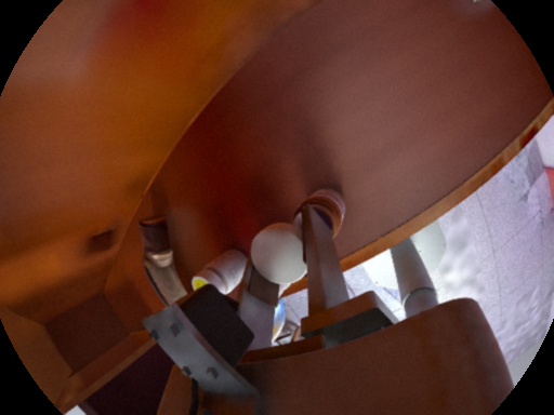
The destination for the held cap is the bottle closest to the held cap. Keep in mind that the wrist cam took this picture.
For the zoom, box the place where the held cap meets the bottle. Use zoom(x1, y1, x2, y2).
zoom(250, 150, 390, 290)
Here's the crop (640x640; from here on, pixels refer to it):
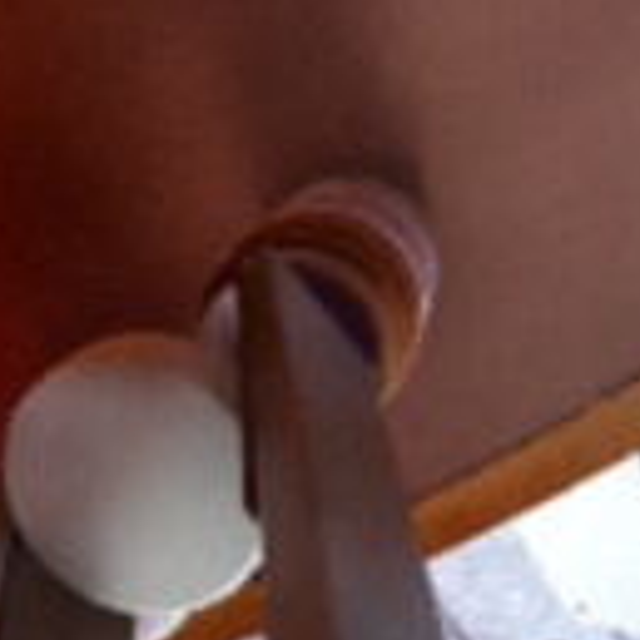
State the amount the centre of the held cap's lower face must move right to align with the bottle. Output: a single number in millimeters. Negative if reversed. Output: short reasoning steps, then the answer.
Leading end at [157, 462], bottle at [285, 361]
Gap along the axis ≈ 22.9 mm
Pushed straight on, it lands at [208, 401]
Its miss has a component of 75.0 px left
Scale that way ≈ 6.32 px/mm
Offset = 75.0 / 6.32 = 11.9 mm
=> 11.9
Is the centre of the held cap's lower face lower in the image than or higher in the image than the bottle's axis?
lower
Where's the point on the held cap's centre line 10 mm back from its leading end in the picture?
[132, 492]
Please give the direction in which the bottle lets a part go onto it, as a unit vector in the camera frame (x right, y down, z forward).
[0.38, -0.24, 0.89]
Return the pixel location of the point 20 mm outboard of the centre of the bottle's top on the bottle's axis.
[250, 411]
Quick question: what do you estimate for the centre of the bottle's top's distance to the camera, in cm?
14.3 cm
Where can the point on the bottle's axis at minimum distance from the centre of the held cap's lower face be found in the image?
[244, 419]
